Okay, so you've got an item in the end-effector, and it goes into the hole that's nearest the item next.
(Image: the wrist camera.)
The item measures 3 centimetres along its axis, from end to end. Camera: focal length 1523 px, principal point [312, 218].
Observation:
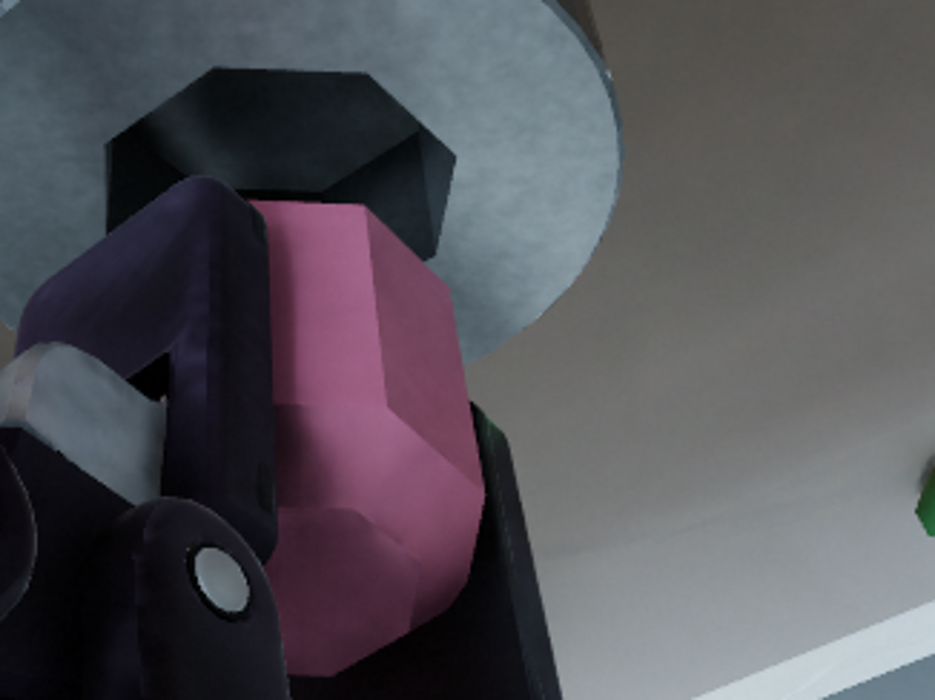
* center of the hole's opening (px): [277, 202]
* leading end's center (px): [283, 330]
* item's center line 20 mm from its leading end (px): [288, 494]
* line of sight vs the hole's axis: 44.7°
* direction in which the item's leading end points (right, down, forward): [-0.04, -0.58, 0.81]
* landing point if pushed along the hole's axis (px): [278, 226]
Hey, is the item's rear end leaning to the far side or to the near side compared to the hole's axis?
near side
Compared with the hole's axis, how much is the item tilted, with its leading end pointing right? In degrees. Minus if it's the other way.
0.5
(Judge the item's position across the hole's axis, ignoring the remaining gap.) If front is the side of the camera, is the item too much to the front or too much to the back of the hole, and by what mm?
Too much to the back, 3 mm.
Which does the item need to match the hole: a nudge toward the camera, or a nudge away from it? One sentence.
It needs a nudge toward the camera.
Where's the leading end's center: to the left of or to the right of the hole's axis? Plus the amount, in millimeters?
0 mm
